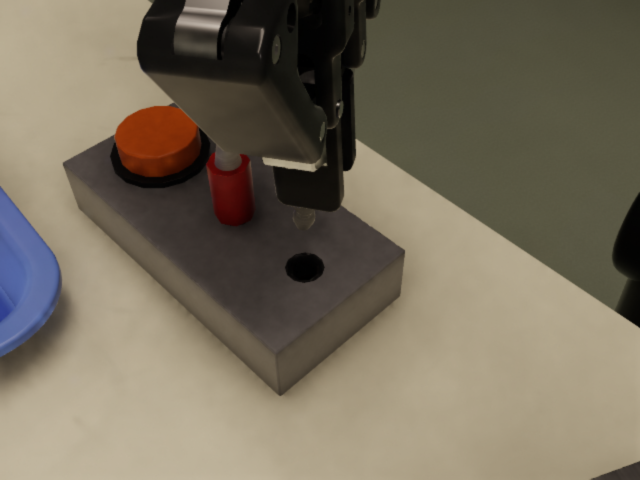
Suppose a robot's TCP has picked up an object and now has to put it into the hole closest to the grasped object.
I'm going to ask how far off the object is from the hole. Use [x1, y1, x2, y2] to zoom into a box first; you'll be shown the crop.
[240, 200, 360, 320]
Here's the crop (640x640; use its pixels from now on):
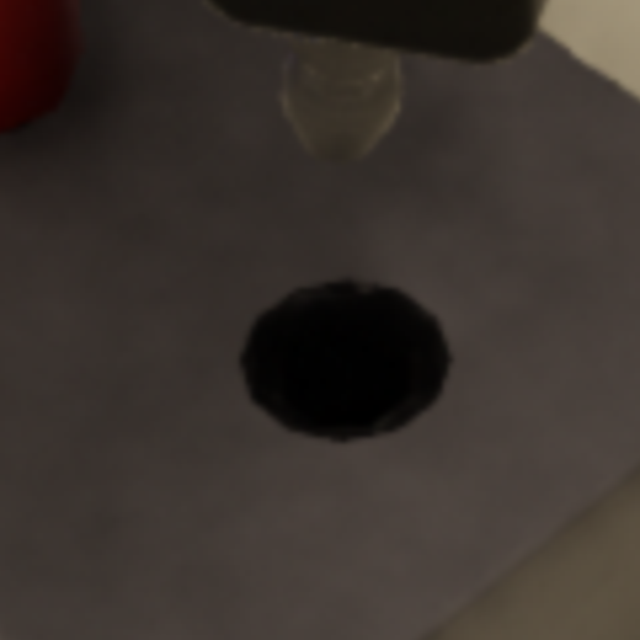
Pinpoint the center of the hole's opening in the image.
[345, 359]
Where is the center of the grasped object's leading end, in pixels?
[337, 138]
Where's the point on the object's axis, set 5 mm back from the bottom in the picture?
[341, 89]
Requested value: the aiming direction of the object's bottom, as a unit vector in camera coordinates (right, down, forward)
[-0.08, 0.65, 0.76]
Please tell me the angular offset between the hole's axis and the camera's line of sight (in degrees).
40.0
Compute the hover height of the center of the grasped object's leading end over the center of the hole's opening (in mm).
23.7
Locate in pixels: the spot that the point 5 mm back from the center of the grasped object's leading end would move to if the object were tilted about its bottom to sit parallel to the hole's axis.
[334, 87]
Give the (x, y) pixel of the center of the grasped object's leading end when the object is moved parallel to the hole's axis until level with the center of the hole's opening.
[346, 360]
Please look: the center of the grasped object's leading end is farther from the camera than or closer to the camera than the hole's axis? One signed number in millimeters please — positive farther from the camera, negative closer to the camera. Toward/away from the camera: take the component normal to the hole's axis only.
-0.1
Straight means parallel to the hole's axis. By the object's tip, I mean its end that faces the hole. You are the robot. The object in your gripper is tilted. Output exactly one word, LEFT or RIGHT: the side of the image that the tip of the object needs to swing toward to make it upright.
RIGHT
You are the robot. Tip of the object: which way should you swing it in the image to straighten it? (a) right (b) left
a
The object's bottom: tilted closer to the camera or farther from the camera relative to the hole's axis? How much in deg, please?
2.0 degrees farther
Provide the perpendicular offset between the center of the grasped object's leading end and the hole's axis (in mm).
0.1
